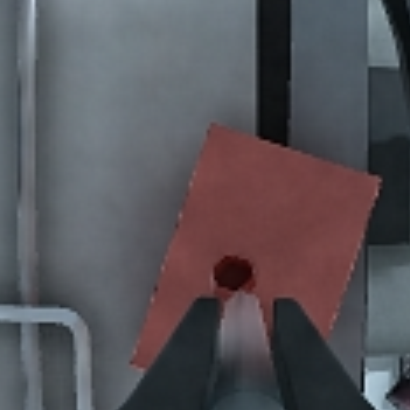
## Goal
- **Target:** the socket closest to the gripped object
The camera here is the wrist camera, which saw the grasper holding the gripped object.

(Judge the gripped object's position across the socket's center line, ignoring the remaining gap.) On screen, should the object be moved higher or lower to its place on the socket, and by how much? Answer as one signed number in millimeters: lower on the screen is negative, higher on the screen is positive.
+6.1 mm
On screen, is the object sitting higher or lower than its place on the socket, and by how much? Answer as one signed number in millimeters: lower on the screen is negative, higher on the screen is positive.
-6.1 mm
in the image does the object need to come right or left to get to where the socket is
left
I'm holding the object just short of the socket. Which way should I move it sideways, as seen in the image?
Left.
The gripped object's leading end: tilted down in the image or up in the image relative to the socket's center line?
down
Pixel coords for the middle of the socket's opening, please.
(232, 278)
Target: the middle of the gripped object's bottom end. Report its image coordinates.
(242, 309)
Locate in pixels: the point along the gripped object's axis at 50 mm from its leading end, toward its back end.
(244, 339)
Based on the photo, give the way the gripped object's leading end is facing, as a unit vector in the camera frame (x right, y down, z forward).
[0.01, 0.17, 0.98]
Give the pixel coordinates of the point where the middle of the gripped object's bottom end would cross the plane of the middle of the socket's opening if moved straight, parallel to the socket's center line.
(242, 302)
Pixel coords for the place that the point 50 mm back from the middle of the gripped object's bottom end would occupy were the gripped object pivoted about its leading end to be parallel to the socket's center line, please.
(248, 359)
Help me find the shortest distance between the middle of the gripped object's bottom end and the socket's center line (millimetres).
6.5 mm
